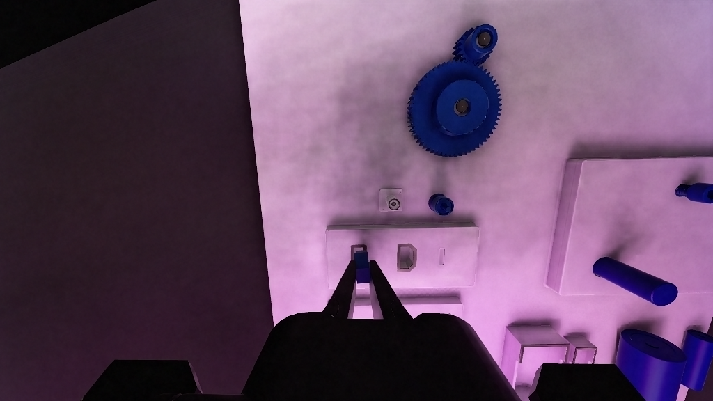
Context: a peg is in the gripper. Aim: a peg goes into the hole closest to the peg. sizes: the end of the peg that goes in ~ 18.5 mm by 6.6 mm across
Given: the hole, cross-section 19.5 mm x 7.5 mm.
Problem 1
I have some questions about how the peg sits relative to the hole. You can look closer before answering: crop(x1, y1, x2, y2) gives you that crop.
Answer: crop(310, 200, 410, 300)
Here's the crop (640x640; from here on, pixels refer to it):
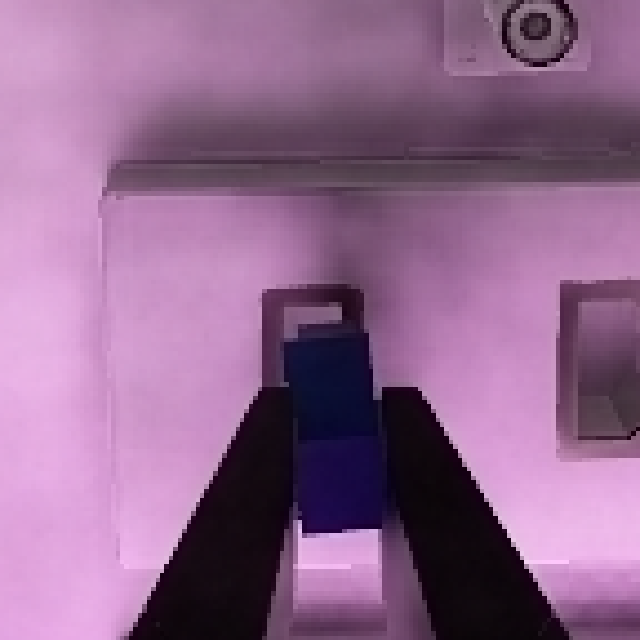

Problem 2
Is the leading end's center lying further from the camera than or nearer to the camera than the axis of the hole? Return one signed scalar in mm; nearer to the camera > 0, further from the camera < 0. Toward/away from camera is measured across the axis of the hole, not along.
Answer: 0.3

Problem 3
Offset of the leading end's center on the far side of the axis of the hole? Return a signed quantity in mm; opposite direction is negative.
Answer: -0.3

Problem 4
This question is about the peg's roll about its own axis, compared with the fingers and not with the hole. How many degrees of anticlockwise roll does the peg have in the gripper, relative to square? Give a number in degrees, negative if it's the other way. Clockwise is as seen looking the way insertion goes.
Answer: 7

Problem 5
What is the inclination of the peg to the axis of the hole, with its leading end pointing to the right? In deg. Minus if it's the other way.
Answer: 0

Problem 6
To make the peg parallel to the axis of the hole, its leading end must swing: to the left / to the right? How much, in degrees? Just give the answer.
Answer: 0 degrees

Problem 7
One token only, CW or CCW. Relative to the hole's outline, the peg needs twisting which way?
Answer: CW

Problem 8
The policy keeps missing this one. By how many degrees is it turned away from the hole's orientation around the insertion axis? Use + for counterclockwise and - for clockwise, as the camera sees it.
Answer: 6°

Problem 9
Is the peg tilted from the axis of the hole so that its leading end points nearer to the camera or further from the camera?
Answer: further

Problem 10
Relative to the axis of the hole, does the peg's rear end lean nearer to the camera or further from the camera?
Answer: nearer
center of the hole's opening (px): (313, 379)
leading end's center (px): (333, 398)
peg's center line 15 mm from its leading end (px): (337, 446)
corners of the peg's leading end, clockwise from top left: (296, 325), (352, 319), (370, 471), (314, 477)
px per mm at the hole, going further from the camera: 7.6
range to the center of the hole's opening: 18.6 cm
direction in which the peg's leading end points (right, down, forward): [-0.01, -0.08, 1.00]
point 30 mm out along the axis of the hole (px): (318, 513)
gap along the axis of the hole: 5.7 mm
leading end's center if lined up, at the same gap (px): (314, 401)
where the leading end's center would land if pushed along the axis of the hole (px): (332, 376)
